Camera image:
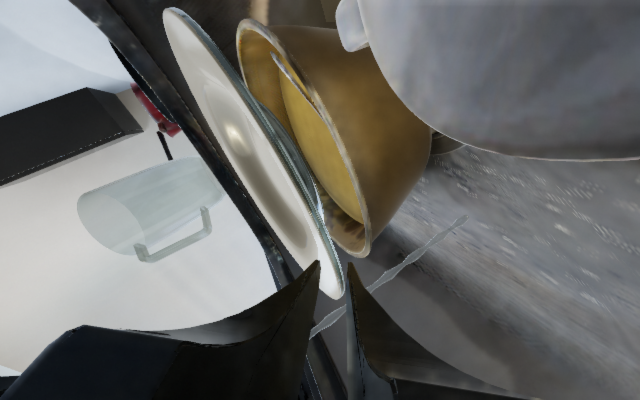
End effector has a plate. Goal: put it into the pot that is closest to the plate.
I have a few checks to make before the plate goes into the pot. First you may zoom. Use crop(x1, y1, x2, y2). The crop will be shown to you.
crop(130, 0, 520, 390)
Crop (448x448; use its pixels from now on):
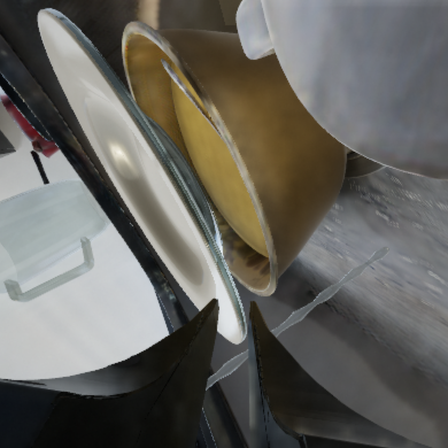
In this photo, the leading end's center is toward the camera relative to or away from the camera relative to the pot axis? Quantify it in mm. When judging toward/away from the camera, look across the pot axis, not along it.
Hard to tell from this view: somewhere between 6 mm toward and 12 mm away. I'd look again from closer, or from another side.
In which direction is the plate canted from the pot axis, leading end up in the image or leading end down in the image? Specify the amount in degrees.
up, 0.9 degrees
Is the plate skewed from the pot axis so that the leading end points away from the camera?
yes
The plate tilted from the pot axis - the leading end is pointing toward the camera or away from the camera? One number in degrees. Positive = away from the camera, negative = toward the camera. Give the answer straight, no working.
7.0
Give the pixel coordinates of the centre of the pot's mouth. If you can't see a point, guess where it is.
(192, 185)
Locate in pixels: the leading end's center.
(176, 194)
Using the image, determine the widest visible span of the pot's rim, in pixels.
283 px
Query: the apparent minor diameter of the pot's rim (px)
66 px
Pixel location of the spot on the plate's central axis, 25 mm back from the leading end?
(147, 210)
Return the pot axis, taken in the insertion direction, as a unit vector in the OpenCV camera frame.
[0.84, -0.50, 0.22]
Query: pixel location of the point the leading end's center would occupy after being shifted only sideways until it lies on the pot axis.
(176, 194)
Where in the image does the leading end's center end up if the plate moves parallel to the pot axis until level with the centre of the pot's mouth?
(192, 185)
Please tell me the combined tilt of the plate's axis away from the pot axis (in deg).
7.1 degrees
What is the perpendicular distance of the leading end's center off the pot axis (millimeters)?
3 mm
